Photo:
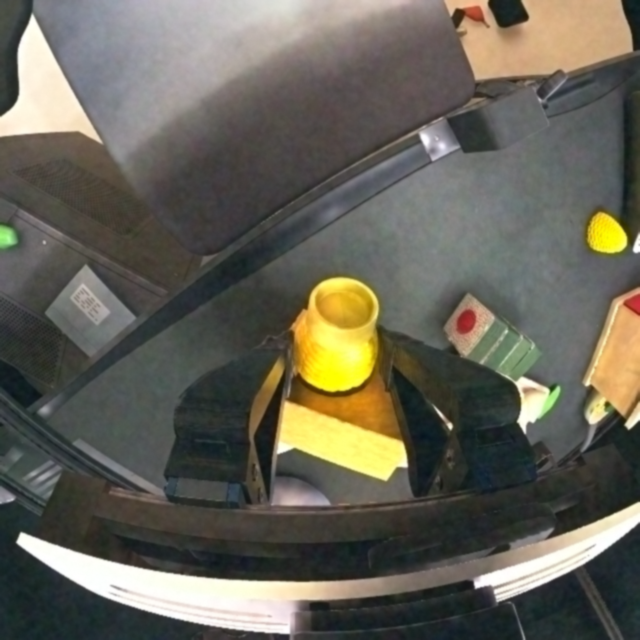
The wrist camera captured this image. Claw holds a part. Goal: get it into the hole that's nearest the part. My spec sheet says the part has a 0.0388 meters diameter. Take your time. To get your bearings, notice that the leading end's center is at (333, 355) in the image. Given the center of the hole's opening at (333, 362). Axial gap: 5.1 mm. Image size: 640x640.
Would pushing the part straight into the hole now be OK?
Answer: Not yet. Swing the part's back end 11 deg away from the viewer, pivoting on its leading end. Move the part 0.5 mm to the right. Then guide it straight in.
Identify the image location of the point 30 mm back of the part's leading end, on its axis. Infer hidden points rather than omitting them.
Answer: (341, 316)
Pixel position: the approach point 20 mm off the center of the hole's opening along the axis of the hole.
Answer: (337, 332)
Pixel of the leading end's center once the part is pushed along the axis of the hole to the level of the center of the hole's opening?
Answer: (332, 362)
